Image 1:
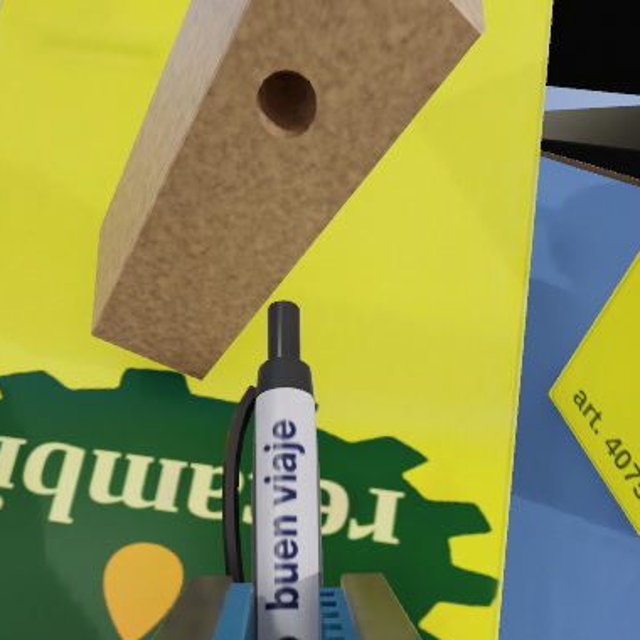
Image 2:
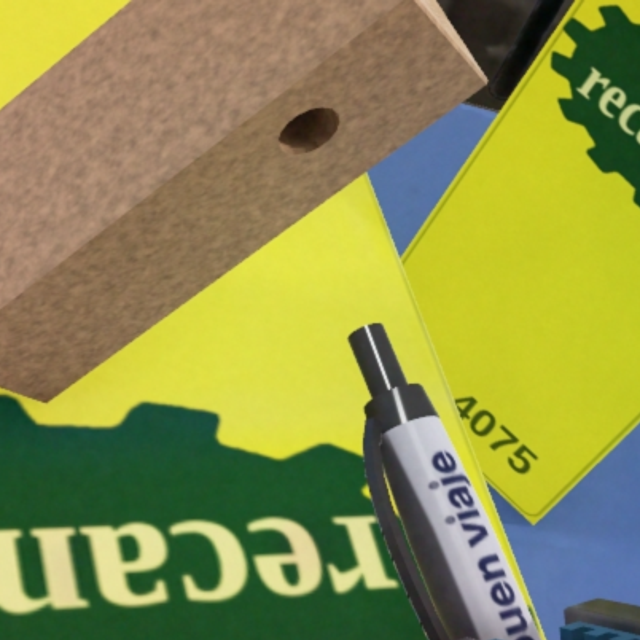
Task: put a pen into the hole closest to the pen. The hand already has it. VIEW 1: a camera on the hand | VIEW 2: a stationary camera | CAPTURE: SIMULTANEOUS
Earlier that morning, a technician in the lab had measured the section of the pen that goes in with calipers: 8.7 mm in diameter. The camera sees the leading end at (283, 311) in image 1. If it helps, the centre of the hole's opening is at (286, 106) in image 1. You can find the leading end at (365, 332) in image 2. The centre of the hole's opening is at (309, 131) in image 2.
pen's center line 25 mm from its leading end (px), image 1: (285, 465)
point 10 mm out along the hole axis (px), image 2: (338, 184)
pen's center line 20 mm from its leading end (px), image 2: (421, 466)
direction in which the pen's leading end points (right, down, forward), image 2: [-0.33, -0.87, 0.36]
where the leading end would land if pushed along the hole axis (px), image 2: (282, 174)
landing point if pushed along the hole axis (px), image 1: (283, 165)
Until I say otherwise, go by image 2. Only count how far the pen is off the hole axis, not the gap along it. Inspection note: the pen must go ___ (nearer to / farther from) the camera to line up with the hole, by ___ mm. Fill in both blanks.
Nearer to, 6 mm
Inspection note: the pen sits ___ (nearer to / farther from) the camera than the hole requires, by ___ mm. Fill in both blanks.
Farther from, 6 mm
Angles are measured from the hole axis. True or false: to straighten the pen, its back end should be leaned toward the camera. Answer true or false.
true
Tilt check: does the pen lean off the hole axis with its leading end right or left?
right
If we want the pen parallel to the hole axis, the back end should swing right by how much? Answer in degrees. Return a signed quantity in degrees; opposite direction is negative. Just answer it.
5
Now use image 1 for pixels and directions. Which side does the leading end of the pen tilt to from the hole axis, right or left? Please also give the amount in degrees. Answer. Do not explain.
1° left
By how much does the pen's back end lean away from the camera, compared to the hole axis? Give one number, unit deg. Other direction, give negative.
8
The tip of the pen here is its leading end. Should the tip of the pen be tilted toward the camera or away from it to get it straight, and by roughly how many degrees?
Away from the camera, 8°
